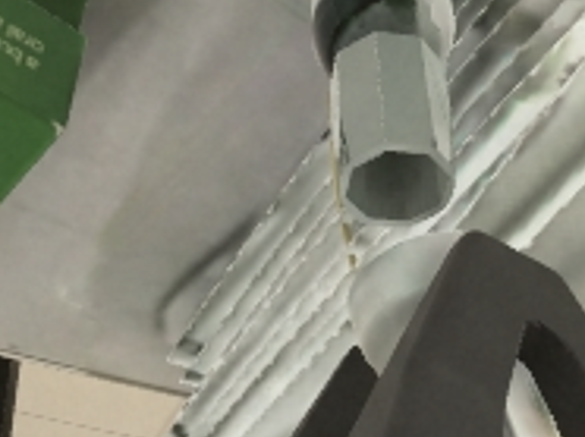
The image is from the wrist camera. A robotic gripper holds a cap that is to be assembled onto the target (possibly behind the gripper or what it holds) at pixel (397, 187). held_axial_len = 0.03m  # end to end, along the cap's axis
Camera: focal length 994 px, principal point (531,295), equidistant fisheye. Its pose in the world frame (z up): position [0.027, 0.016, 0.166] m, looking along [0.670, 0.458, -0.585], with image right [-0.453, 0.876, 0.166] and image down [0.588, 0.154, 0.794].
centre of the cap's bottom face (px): (419,278)
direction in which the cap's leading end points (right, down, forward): [-0.37, -0.83, 0.41]
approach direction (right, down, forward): [-0.17, -0.79, 0.58]
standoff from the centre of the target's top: 15 mm
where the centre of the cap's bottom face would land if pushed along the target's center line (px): (409,192)
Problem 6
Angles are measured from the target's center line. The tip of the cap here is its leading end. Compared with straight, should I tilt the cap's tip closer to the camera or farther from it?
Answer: Farther from the camera.
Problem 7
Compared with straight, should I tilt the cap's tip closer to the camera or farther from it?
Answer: Farther from the camera.
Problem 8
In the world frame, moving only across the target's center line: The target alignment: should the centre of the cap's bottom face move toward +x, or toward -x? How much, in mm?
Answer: -x, 1 mm
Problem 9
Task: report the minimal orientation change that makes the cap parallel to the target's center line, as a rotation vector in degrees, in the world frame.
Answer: [15, -3, 0]
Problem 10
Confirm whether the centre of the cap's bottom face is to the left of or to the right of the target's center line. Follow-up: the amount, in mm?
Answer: right, 2 mm
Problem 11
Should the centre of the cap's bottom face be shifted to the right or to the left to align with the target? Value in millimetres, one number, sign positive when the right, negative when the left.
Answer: -2
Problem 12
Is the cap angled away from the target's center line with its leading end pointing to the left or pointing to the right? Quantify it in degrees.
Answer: left, 12.2°
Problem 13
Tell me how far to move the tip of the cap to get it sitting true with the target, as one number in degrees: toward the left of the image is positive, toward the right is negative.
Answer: -12.2°
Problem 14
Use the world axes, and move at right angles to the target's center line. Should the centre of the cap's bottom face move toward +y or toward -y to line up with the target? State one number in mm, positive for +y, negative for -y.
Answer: -2
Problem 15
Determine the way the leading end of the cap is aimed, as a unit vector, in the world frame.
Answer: [-0.05, -0.26, -0.96]
